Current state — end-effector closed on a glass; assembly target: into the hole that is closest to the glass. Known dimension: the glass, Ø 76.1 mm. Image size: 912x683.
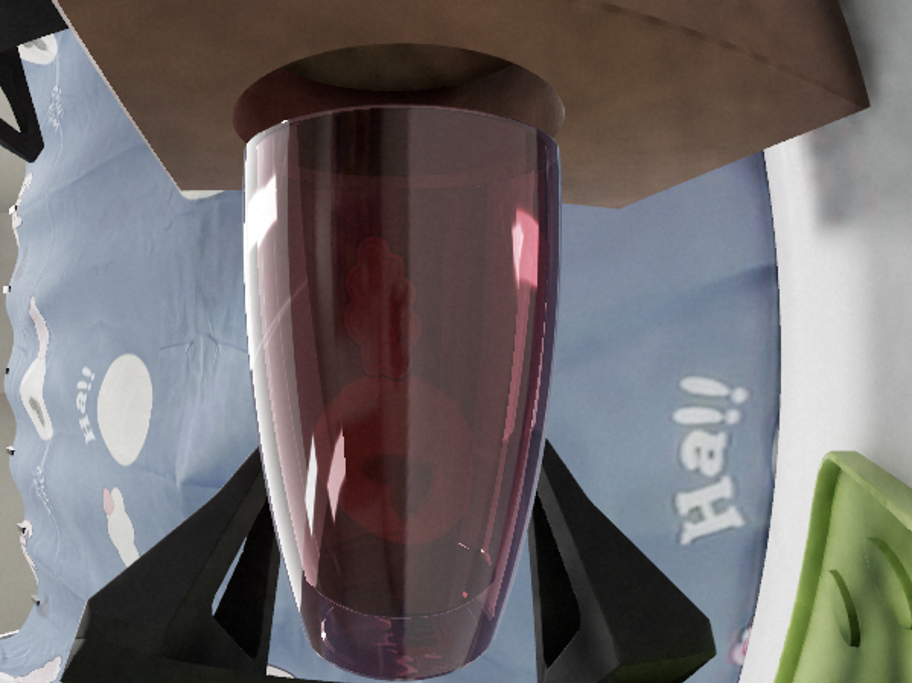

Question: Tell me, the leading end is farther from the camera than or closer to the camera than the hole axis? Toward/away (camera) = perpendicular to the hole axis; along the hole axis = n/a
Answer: Farther
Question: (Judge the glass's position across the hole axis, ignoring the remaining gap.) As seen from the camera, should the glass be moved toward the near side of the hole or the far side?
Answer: near
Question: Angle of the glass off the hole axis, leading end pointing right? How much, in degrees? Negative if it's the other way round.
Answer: 0.8
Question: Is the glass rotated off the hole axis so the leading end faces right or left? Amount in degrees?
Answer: Right, 0.8°
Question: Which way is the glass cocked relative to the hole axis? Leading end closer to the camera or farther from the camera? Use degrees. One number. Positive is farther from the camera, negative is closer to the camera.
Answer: -4.7
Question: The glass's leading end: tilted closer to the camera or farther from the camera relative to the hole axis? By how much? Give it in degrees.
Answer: Closer, 4.7°
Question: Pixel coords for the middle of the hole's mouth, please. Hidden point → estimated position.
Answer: [398, 127]
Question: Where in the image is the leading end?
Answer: [402, 157]
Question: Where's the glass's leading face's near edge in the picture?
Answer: [401, 103]
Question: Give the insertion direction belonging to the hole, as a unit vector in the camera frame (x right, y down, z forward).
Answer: [-0.01, -1.00, 0.03]
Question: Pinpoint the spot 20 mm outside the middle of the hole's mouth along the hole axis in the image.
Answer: [400, 207]
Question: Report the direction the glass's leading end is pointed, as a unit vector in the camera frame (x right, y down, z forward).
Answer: [0.00, -1.00, -0.06]
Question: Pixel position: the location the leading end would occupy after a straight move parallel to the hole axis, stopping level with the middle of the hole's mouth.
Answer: [401, 135]
